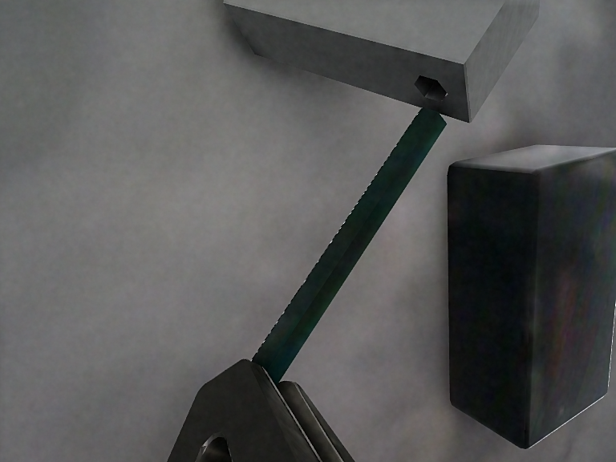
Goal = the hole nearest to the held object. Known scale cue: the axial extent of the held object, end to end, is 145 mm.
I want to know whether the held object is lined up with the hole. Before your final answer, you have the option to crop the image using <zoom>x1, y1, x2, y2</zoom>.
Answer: <zoom>320, 40, 530, 250</zoom>
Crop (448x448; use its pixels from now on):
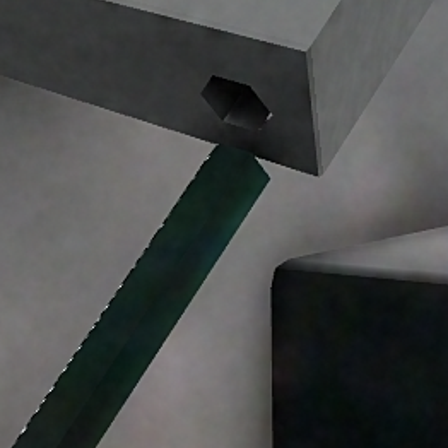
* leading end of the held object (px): (237, 168)
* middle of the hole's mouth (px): (235, 104)
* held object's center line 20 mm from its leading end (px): (145, 308)
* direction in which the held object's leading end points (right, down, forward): [0.55, -0.80, 0.23]
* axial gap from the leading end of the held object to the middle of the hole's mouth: 3 mm
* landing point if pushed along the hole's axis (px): (251, 147)
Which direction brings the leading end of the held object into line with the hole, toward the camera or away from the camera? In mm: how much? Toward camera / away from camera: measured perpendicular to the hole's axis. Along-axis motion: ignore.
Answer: 6 mm toward
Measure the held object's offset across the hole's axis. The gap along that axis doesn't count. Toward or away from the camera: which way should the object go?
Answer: Toward the camera
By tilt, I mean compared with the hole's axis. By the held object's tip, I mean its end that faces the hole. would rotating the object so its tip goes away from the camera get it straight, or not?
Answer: no
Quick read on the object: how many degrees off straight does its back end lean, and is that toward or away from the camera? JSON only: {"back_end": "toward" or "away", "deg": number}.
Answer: {"back_end": "toward", "deg": 4}
